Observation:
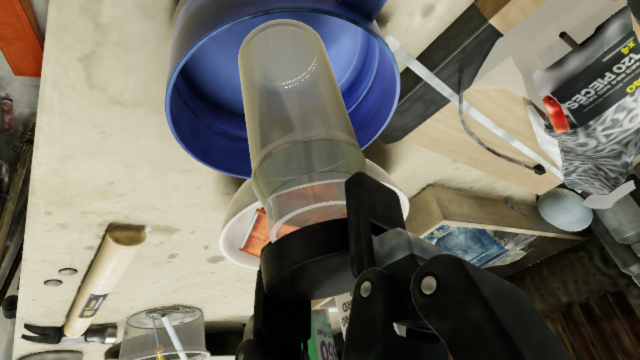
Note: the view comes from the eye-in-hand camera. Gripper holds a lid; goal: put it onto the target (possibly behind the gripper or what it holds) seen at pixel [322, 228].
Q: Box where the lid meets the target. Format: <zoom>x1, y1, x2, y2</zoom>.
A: <zoom>230, 100, 420, 290</zoom>
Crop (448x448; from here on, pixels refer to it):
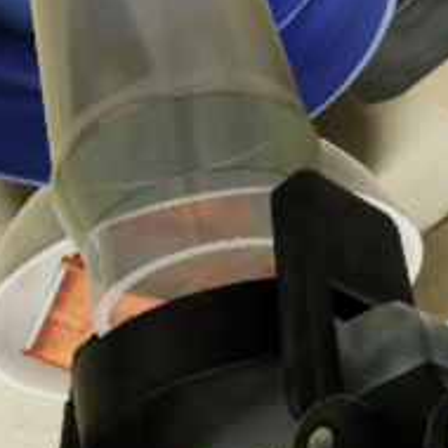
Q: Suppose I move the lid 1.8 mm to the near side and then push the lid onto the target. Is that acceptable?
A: Yes. It's already straight, so go ahead.
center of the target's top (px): (217, 303)
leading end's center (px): (229, 352)
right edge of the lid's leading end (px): (381, 314)
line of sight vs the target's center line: 65 degrees
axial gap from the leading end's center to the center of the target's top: 7.9 mm
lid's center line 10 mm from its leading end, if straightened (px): (243, 412)
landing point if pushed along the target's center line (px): (218, 308)
